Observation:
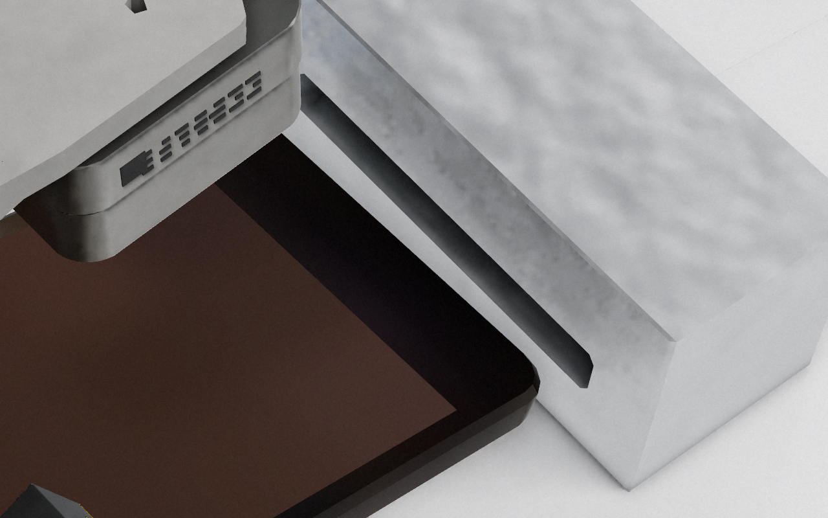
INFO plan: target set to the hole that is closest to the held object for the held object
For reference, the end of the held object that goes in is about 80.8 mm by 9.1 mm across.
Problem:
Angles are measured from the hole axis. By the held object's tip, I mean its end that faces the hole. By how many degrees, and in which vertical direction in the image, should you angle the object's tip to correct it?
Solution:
3° up
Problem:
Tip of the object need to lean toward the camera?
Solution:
Yes
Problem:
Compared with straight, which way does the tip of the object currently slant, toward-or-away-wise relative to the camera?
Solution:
Away from the camera
